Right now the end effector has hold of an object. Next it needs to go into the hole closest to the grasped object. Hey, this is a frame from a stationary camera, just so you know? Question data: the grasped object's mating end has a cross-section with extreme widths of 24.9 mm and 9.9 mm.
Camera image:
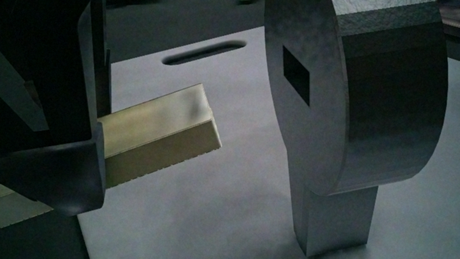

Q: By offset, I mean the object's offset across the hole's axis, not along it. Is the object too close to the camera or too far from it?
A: Too close
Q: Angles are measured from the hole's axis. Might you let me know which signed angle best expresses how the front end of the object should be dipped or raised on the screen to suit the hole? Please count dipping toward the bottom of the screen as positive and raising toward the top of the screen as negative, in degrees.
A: +10°
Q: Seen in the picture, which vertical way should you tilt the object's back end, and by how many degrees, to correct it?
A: Up, 10°
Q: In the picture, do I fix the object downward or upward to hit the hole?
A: Fix it upward in the picture.
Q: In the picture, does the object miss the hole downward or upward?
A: It misses downward in the picture.
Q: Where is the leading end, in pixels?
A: [211, 112]
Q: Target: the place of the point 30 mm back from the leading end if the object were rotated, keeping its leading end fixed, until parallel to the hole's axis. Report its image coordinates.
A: [110, 129]
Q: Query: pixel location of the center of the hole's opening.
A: [295, 74]
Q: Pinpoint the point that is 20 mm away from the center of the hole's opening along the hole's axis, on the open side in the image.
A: [232, 84]
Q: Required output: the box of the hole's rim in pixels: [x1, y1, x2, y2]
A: [282, 44, 309, 107]
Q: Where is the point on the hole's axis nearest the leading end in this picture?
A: [206, 88]
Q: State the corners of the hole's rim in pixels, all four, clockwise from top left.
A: [282, 44], [309, 72], [309, 107], [283, 75]
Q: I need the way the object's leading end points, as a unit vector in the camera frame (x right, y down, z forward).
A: [0.94, -0.33, 0.00]
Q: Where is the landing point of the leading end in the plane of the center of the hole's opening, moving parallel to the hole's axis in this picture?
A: [301, 97]
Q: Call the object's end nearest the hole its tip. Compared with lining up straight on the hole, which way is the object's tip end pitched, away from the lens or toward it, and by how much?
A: Toward the lens, 6°
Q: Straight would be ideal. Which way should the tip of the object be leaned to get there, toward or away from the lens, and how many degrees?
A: Away from the lens, 6°
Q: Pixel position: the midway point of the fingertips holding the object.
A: [84, 176]
